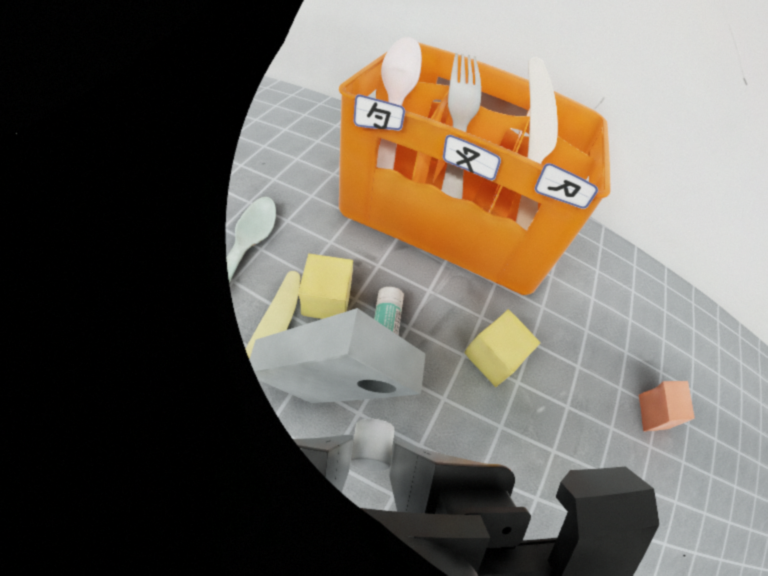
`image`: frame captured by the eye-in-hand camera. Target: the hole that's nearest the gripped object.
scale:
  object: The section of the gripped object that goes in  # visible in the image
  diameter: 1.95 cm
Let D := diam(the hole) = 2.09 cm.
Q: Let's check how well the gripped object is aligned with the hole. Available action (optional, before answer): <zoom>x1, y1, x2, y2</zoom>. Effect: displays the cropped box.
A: <zoom>320, 360, 450, 490</zoom>
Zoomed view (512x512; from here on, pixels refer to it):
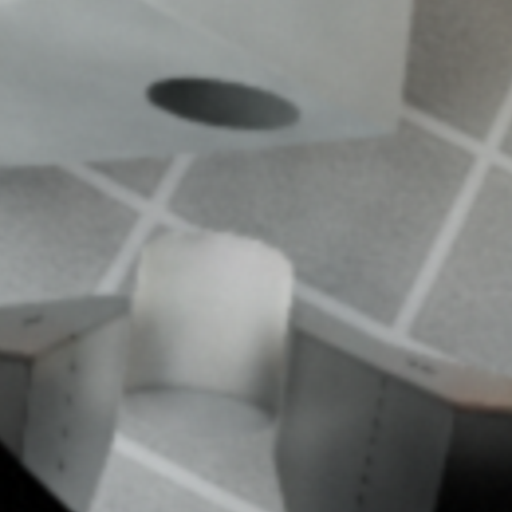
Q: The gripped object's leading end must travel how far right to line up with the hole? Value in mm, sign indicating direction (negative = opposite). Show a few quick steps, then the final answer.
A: Leading end at (217, 263), hole at (222, 105)
Gap along the axis ≈ 21.6 mm
Pushed straight in, it lands at (242, 108)
Its miss has a component of 20.2 px right
Scale that way ≈ 7.51 px/mm
Offset = 20.2 / 7.51 = 2.7 mm
=> -2.7
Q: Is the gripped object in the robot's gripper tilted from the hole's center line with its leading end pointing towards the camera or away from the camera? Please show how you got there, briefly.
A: If it were straight, the gripped object would be seen about 79° from end-on
It's seen about 65° from end-on
Its tail end leans 79 - 65 = 14° towards the camera, so its leading end points away from the camera
=> Away
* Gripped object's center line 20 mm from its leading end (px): (196, 406)
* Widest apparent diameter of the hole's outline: 157 px
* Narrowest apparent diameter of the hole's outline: 46 px
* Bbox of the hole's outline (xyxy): [145, 78, 300, 129]
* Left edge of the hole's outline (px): (145, 92)
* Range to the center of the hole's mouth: 19.9 cm
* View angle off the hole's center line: 73°
